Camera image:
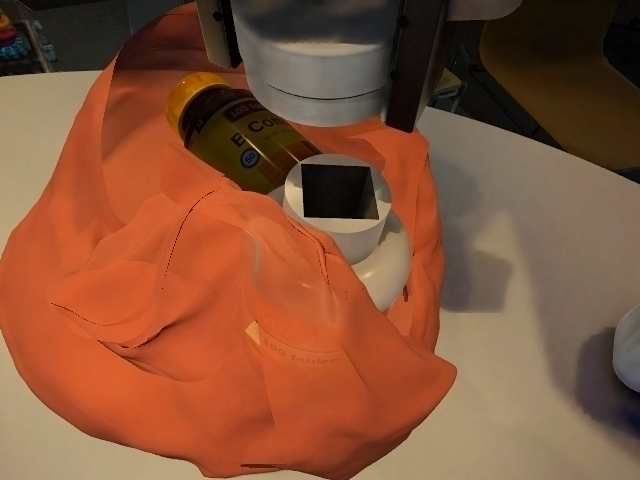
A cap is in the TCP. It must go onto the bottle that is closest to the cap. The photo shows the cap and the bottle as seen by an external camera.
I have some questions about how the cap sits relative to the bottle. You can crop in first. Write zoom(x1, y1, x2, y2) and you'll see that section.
zoom(90, 0, 480, 390)
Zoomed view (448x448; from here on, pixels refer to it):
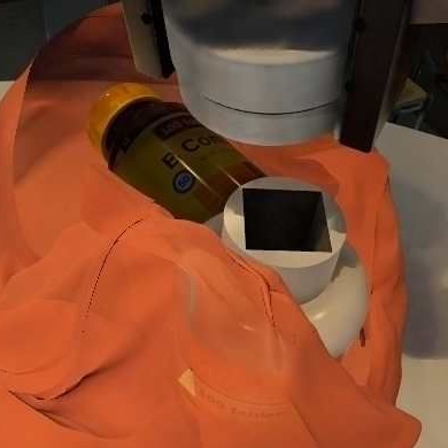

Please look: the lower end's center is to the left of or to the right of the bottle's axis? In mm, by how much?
9 mm left

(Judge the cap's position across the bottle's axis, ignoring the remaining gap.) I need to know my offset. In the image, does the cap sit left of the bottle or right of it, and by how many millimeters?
Left of it, 9 mm

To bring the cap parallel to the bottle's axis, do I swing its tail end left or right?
Right

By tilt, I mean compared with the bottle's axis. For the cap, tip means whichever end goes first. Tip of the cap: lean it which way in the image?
Left

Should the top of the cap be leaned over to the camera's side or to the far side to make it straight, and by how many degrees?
To the far side, 8 degrees.

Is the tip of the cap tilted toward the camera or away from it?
away

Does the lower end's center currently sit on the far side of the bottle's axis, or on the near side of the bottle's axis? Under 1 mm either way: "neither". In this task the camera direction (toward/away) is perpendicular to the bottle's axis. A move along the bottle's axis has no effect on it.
Far side

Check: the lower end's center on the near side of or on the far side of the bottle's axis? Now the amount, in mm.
6 mm to the far side
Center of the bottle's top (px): [285, 218]
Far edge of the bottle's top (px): [292, 177]
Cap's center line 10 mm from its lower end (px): [272, 34]
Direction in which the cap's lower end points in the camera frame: [0.01, 0.52, 0.86]
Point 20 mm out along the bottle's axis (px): [300, 156]
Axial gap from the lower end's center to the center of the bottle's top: 34 mm
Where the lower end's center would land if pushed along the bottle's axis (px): [254, 196]
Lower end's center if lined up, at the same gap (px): [312, 101]
